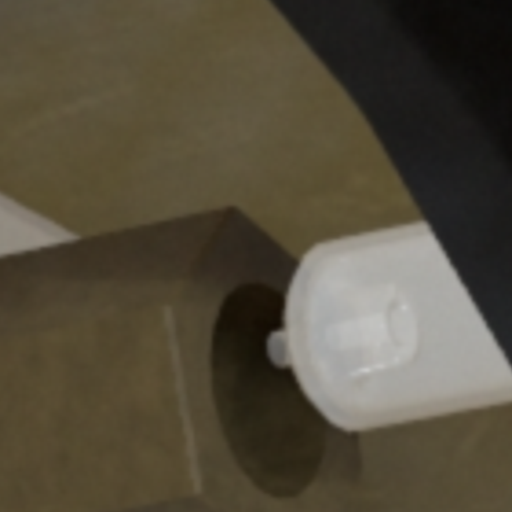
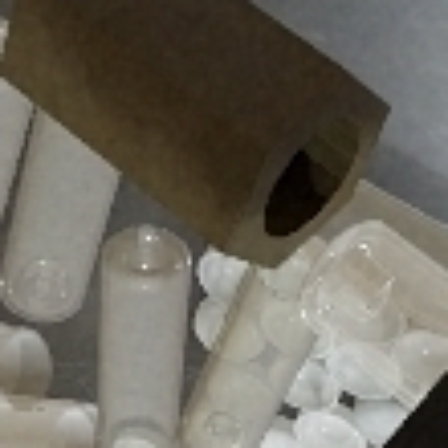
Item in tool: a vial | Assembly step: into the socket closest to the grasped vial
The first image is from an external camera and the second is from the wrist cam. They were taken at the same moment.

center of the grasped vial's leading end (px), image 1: (277, 349)
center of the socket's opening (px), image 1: (269, 389)
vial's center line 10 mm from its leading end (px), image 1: (389, 327)
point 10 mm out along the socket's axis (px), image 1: (380, 367)
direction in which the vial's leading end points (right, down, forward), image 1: [-0.87, 0.19, 0.45]
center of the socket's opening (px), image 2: (312, 179)
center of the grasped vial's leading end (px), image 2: (305, 243)
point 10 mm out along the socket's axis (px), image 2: (377, 227)
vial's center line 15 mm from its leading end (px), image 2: (405, 321)
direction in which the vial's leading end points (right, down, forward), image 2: [-0.75, -0.58, 0.31]
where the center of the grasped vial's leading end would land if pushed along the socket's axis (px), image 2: (273, 219)
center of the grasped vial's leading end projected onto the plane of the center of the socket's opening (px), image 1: (222, 360)
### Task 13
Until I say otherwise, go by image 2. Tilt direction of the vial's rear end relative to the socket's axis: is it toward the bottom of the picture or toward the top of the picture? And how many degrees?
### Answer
0°
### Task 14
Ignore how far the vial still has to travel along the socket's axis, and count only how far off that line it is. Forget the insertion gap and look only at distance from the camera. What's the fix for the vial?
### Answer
Move it away from the camera.
